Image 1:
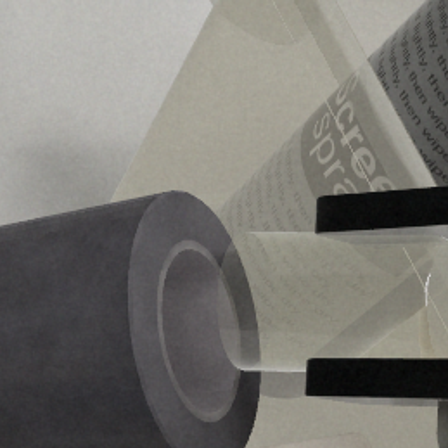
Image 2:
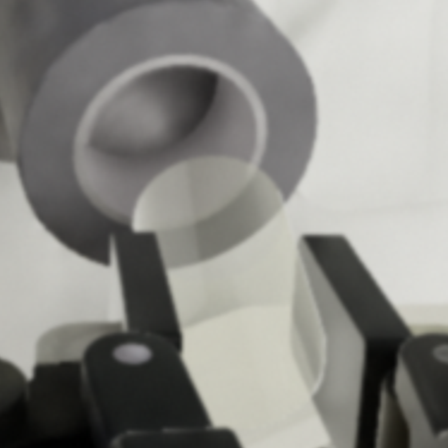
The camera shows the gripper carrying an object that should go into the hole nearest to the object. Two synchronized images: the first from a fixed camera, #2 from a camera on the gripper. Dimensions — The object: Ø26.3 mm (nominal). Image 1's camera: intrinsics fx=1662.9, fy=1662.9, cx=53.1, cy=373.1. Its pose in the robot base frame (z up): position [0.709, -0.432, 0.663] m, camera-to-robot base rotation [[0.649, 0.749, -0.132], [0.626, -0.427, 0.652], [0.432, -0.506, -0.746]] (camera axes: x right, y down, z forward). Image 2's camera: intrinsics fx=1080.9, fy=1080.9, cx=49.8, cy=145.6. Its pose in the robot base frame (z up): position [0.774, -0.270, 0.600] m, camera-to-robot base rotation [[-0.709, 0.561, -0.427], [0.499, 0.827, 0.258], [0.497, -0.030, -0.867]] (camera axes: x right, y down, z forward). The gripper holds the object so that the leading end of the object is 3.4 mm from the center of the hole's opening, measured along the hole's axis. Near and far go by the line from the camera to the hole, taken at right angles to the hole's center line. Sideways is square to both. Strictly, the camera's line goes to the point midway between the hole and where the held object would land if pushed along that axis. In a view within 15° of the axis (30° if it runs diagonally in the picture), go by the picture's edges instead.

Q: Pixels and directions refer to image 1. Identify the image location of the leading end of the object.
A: [246, 301]

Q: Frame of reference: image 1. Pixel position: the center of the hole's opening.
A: [200, 330]

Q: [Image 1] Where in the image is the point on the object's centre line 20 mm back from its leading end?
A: [346, 302]

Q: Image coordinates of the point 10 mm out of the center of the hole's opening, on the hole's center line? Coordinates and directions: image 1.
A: [250, 323]

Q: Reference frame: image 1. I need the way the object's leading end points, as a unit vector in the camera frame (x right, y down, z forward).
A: [-0.86, -0.03, 0.51]

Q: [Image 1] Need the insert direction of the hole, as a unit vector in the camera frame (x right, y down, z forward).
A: [-0.85, 0.12, 0.51]

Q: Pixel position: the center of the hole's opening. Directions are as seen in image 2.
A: [171, 146]

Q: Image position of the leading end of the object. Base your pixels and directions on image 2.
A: [208, 220]

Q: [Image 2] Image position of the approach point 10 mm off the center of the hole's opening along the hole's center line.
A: [186, 175]

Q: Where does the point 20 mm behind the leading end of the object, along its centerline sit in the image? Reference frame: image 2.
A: [224, 291]

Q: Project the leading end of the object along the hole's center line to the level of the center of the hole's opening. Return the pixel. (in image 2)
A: [203, 210]

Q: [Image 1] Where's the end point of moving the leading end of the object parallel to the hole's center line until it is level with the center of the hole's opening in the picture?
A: [230, 303]

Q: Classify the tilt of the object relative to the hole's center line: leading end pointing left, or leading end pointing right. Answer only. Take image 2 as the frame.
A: right

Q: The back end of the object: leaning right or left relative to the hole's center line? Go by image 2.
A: left

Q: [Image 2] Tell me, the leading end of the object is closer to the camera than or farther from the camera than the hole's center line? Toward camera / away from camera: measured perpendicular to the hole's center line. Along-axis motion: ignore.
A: farther

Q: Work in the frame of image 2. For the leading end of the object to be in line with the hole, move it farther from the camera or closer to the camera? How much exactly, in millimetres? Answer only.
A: 15.2 mm closer
